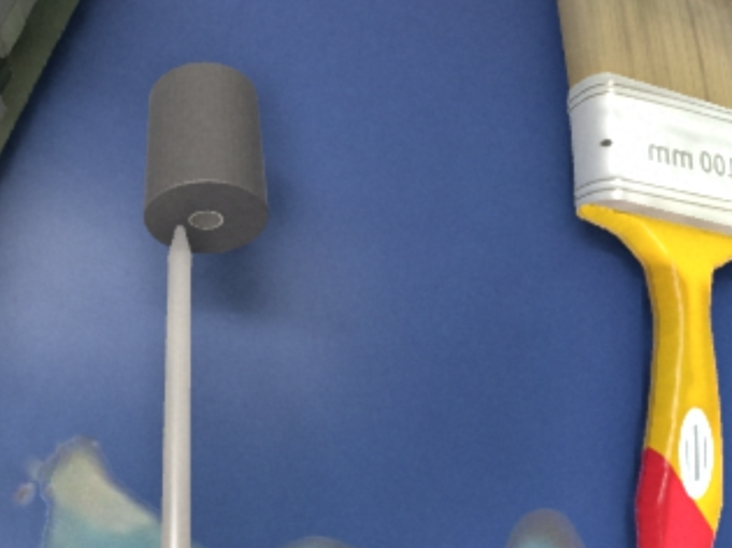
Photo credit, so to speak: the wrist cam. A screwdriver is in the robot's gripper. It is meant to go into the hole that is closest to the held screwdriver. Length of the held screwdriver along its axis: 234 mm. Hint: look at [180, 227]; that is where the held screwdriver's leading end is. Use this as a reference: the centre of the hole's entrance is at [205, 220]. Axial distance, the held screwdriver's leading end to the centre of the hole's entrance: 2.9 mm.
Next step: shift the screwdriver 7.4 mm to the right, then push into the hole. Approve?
Not yet. Swing the screwdriver's back end 6 degrees further from the camera, pivoting on its leading end. Then make that move, and slide it straight in.
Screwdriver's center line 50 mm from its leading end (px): [175, 381]
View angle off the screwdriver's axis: 49 degrees
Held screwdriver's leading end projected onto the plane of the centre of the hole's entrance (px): [180, 219]
